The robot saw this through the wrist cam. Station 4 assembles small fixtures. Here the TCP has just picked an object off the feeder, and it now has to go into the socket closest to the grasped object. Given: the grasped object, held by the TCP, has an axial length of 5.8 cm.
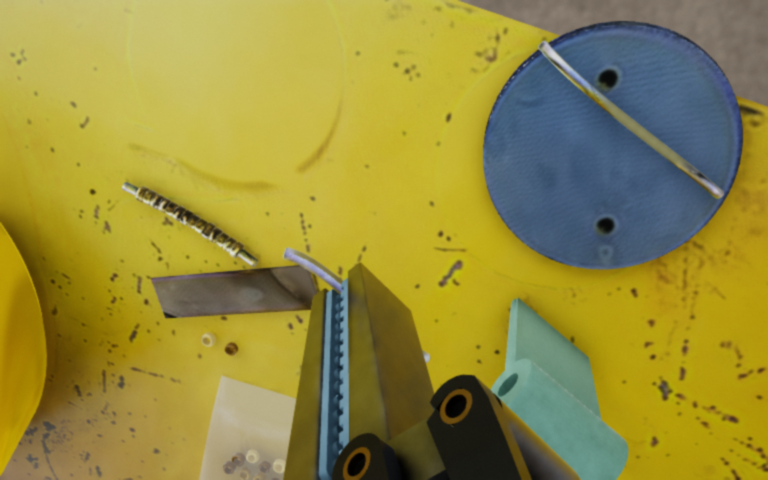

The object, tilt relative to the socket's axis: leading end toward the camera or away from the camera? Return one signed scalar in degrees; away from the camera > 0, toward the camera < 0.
22.9

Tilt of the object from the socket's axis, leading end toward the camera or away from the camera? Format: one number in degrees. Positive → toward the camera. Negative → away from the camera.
-22.9

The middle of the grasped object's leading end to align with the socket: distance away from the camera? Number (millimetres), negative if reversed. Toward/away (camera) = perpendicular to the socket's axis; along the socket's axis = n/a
0.2
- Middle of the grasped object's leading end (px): x=427, y=359
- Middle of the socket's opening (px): x=507, y=384
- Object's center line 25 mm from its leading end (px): x=373, y=315
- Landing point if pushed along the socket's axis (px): x=488, y=410
